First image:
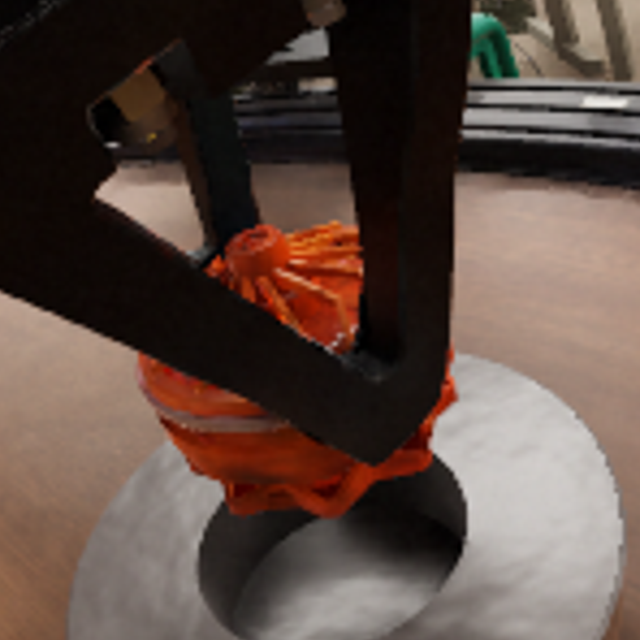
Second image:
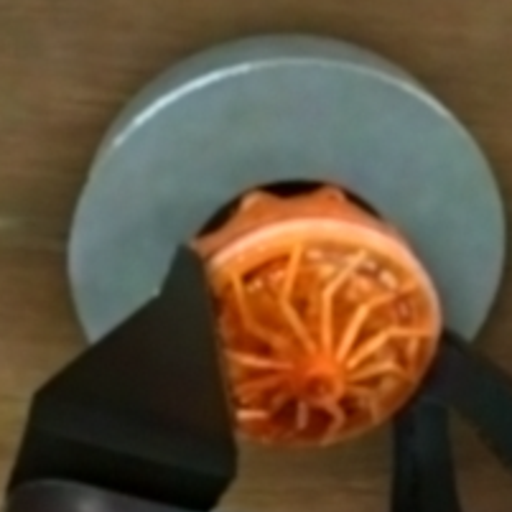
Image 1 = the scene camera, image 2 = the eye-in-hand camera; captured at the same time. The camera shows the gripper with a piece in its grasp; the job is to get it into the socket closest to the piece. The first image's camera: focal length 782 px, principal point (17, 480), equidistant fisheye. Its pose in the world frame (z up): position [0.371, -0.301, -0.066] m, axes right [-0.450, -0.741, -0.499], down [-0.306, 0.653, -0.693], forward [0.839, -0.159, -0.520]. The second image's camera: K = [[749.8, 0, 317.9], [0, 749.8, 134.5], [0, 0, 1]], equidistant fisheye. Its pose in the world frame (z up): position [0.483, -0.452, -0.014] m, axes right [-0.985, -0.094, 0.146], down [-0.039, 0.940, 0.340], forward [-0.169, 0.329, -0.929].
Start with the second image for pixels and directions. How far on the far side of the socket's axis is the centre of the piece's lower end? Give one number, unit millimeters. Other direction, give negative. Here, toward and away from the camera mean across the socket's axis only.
-9.4
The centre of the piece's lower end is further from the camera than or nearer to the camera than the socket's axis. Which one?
Nearer
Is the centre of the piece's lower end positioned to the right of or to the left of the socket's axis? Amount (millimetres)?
Left, 0.1 mm
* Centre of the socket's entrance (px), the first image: (328, 531)
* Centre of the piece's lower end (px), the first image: (320, 419)
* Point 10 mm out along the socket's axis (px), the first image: (314, 494)
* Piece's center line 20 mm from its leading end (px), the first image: (286, 326)
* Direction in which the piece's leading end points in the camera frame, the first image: [0.48, 0.71, 0.52]
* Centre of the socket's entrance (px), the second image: (293, 278)
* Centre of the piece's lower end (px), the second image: (295, 287)
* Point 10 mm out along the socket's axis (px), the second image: (298, 299)
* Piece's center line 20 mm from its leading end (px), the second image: (307, 338)
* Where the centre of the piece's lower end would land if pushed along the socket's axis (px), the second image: (285, 245)
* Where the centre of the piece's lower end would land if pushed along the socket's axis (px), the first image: (347, 494)
